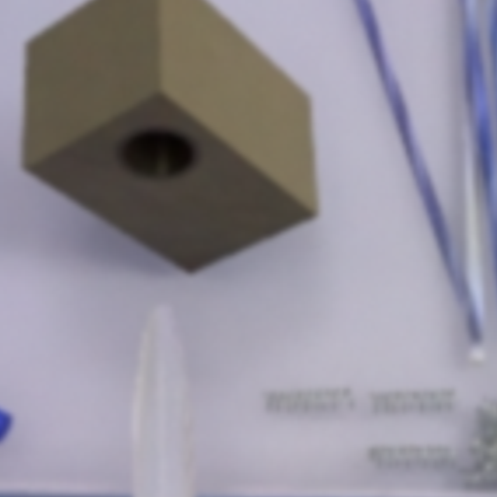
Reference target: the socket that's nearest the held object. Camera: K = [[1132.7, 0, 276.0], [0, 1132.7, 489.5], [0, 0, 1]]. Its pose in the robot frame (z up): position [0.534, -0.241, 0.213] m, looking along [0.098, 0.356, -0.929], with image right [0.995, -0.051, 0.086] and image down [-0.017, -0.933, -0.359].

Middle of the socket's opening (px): (158, 154)
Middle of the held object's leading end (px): (161, 309)
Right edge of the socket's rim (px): (193, 154)
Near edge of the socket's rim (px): (158, 131)
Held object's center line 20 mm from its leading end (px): (163, 416)
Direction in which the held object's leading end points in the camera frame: [-0.04, -0.94, 0.34]

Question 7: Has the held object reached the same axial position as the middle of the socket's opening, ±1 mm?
No
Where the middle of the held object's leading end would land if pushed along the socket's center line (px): (159, 159)

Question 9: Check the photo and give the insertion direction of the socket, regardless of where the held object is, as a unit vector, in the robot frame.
[0.00, 1.00, 0.00]

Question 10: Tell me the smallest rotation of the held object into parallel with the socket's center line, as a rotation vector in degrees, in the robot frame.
[-1, 0, 0]

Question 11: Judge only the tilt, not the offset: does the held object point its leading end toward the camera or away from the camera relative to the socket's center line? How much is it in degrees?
Toward, 1°

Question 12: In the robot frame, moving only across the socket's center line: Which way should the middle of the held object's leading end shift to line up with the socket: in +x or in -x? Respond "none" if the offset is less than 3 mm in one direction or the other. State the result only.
none
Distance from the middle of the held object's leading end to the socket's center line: 1.5 mm
